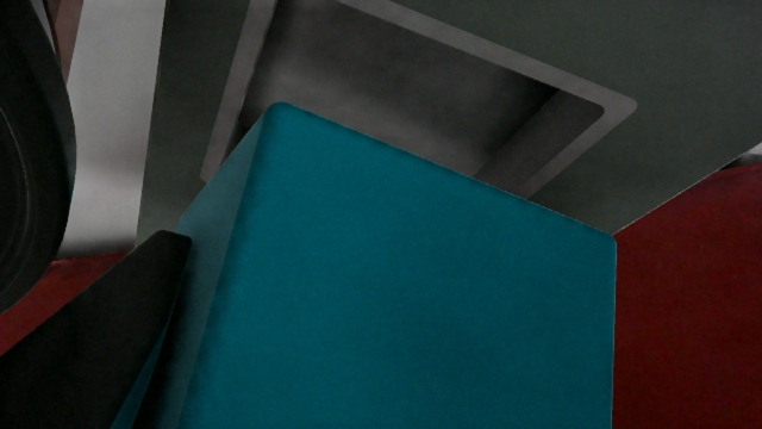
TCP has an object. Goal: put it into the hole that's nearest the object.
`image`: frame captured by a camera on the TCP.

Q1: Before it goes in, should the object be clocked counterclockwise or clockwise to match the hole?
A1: counterclockwise
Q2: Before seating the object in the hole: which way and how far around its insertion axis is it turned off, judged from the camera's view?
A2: clockwise 8°
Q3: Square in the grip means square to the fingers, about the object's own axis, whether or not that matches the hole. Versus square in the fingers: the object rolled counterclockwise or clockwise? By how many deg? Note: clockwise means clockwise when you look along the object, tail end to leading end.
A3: 7 degrees clockwise
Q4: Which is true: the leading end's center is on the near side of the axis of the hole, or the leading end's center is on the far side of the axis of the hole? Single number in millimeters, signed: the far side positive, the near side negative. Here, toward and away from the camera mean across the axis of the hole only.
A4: -3.1
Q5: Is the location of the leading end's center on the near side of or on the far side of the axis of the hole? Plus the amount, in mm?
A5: 3.1 mm to the near side
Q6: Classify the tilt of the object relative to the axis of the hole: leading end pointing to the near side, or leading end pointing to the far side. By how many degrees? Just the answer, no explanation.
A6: 11 degrees to the near side
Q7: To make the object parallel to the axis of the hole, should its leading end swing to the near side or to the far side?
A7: far side
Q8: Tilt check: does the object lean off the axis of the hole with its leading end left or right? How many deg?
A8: 1 degree right
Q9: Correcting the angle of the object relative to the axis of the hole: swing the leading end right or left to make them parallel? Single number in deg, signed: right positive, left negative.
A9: -1
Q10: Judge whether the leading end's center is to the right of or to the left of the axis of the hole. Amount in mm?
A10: 0.2 mm right
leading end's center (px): (371, 221)
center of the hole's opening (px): (383, 148)
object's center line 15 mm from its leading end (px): (346, 336)
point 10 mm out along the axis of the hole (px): (372, 205)
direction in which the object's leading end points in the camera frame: [0.19, -0.91, 0.37]
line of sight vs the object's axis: 69 degrees
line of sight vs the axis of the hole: 51 degrees
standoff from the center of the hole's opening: 14.4 mm
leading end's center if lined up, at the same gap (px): (367, 232)
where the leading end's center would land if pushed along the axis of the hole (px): (387, 135)
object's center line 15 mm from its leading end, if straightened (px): (349, 330)
